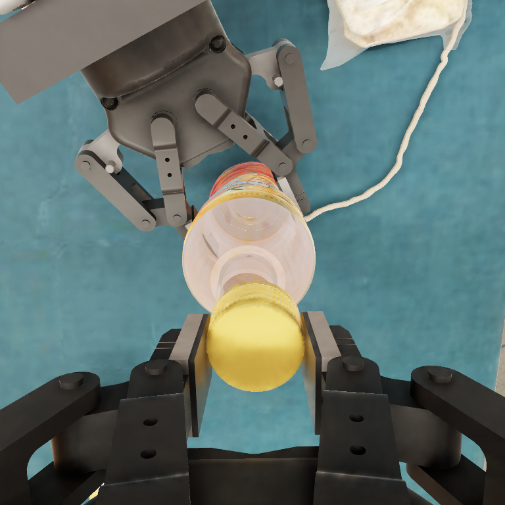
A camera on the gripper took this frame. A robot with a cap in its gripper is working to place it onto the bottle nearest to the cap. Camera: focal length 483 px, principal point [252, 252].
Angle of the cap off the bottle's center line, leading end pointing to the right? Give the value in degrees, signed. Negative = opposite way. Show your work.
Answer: Leading end at [255, 323]
20 mm back along its center line: [255, 347]
If it were straight, that would be at [255, 352]
The difference has a component of 0.6 px to the right
At about 3.35 px/mm, that's 0.6 / 3.35 = 0.2 mm
Its tail end leans asin(0.2 / 20) = 1° that way, so its leading end points to the left
Final answer: -1
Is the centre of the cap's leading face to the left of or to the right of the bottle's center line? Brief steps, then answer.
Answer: Leading end at [255, 323], bottle at [247, 299]
Gap along the axis ≈ 26.7 mm
Pushed straight on, it lands at [256, 295]
Its miss has a component of 8.7 px to the right
Scale that way ≈ 2.55 px/mm
Offset = 8.7 / 2.55 = 3.4 mm
Final answer: Right
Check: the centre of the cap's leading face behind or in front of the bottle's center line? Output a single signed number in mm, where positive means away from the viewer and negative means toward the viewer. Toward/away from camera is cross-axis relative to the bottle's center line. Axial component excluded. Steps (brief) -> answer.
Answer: Leading end at [255, 323], bottle at [247, 299]
Gap along the axis ≈ 26.7 mm
Pushed straight on, it lands at [256, 295]
Its miss has a component of 4.5 px toward the viewer
Scale that way ≈ 2.38 px/mm
Offset = 4.5 / 2.38 = 1.9 mm
Final answer: -1.9
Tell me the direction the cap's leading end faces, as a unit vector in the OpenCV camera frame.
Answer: [0.00, -0.21, 0.98]
